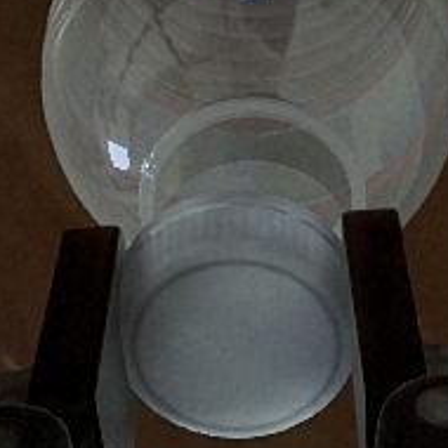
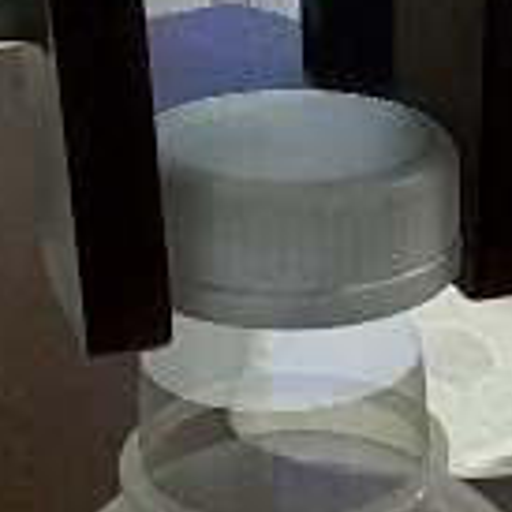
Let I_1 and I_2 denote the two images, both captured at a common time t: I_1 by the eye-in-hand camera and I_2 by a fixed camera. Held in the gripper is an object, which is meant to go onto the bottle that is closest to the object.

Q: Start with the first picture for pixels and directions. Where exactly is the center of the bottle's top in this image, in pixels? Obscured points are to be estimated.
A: [252, 247]

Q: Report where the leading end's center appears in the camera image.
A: [237, 292]

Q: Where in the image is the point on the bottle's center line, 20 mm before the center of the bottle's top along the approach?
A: [252, 340]

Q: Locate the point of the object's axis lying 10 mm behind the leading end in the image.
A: [236, 340]

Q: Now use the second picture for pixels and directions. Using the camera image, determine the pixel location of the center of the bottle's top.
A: [284, 343]

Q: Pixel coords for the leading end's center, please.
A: [297, 260]

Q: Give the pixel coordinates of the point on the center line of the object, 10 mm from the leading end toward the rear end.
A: [295, 154]

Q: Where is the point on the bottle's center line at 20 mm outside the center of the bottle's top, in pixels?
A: [277, 130]

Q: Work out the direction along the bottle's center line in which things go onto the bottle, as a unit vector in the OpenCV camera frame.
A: [-0.06, 0.91, 0.40]

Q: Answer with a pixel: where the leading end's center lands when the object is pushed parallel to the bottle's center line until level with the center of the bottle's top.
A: [299, 331]

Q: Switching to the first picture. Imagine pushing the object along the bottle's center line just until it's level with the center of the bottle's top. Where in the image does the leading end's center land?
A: [238, 261]

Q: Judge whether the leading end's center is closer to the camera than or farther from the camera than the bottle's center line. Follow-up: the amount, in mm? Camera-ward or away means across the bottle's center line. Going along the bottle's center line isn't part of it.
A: Farther, 2.0 mm

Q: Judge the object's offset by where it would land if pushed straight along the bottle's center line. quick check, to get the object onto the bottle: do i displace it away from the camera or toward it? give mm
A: toward the camera, 2.0 mm
